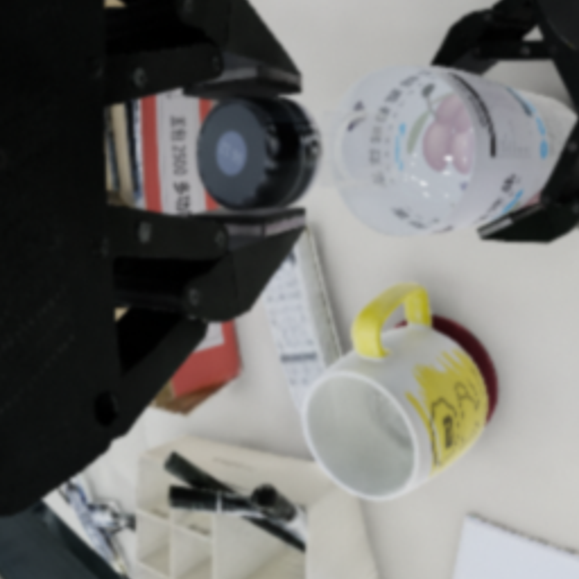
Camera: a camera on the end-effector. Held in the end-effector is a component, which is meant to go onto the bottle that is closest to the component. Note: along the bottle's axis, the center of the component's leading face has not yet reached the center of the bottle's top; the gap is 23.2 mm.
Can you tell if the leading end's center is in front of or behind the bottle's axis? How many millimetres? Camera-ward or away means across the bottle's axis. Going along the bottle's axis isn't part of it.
behind, 1.7 mm
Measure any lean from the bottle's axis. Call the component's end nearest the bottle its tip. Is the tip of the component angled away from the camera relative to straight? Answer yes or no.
yes
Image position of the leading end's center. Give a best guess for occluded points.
[279, 152]
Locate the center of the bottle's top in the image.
[333, 149]
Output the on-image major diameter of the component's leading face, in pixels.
110 px
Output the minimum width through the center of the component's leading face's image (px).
83 px
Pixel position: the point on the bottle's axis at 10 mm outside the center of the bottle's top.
[312, 149]
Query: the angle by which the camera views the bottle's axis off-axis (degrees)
38.4 degrees
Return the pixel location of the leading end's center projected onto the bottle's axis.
[283, 149]
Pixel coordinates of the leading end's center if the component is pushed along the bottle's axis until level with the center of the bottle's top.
[329, 151]
